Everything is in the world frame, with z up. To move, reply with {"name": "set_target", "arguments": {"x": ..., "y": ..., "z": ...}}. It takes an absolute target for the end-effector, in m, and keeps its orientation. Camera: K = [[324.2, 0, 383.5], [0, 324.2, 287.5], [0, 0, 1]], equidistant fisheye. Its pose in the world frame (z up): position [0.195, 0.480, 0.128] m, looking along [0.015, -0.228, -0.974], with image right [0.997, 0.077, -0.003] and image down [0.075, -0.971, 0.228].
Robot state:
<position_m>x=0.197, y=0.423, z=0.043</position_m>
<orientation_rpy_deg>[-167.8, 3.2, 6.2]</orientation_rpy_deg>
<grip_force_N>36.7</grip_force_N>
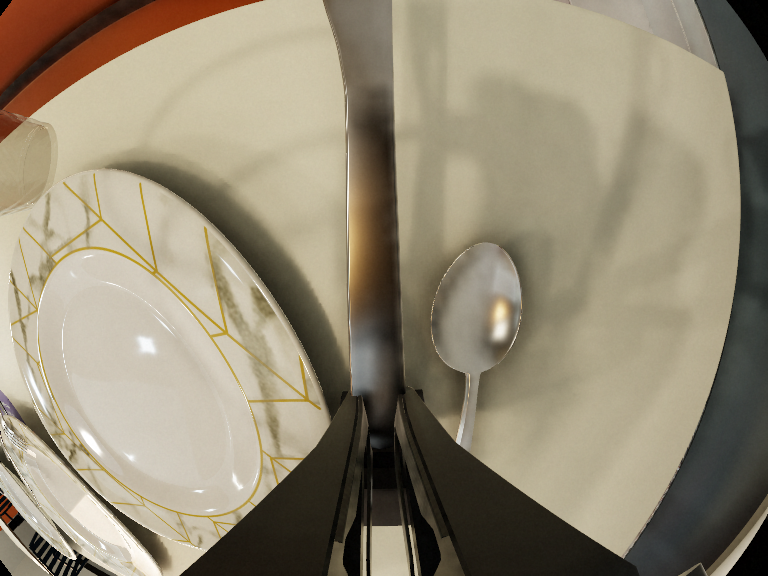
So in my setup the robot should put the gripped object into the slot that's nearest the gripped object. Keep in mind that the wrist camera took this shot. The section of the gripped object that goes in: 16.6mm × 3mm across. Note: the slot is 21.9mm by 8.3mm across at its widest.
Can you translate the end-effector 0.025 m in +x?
{"name": "set_target", "arguments": {"x": 0.222, "y": 0.423, "z": 0.043}}
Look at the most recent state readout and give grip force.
36.7 N
